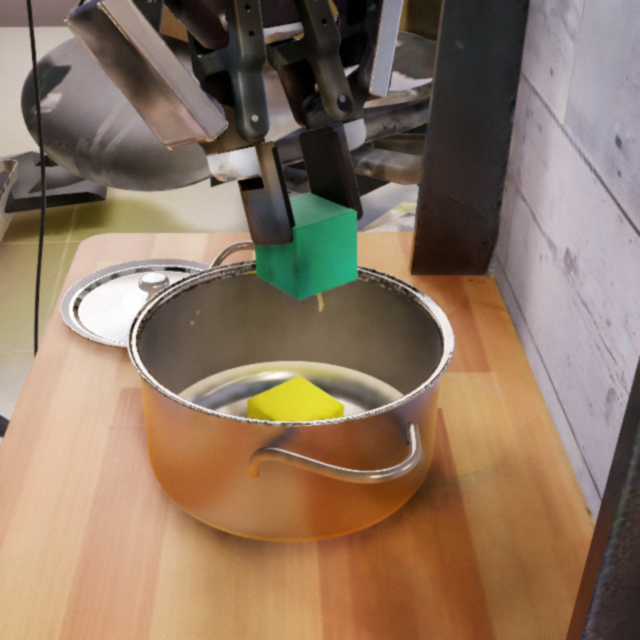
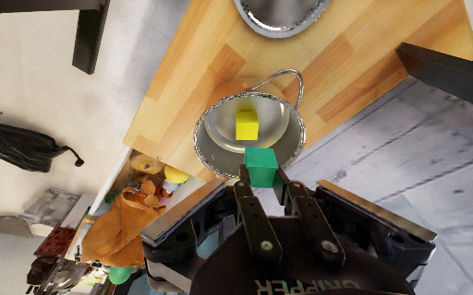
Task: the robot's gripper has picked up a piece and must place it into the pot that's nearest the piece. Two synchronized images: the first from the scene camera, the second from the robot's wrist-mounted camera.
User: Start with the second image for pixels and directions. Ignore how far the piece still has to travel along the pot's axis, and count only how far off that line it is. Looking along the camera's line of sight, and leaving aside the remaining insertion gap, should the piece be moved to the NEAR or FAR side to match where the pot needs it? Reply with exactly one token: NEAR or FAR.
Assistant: NEAR
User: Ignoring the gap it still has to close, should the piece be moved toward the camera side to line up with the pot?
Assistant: Yes
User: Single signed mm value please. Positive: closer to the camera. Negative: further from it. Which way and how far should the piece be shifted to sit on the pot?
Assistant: 1.2
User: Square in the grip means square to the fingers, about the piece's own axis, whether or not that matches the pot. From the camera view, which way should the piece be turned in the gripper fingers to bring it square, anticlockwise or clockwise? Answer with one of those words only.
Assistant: anticlockwise
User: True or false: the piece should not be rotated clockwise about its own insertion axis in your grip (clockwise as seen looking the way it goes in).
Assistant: True
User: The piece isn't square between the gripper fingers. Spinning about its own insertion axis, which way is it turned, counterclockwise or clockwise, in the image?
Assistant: clockwise
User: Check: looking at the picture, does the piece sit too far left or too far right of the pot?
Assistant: Too far right
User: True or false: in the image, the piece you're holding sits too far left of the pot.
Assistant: False
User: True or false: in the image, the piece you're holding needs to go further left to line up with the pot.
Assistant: True
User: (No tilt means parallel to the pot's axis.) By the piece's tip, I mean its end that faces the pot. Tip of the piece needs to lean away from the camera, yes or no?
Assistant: No
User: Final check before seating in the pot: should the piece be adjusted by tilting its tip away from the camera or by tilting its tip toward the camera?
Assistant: It should be adjusted by tilting its tip 3° toward the camera.
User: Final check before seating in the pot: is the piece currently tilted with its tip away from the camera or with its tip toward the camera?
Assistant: It is tilted with its tip 3° away from the camera.
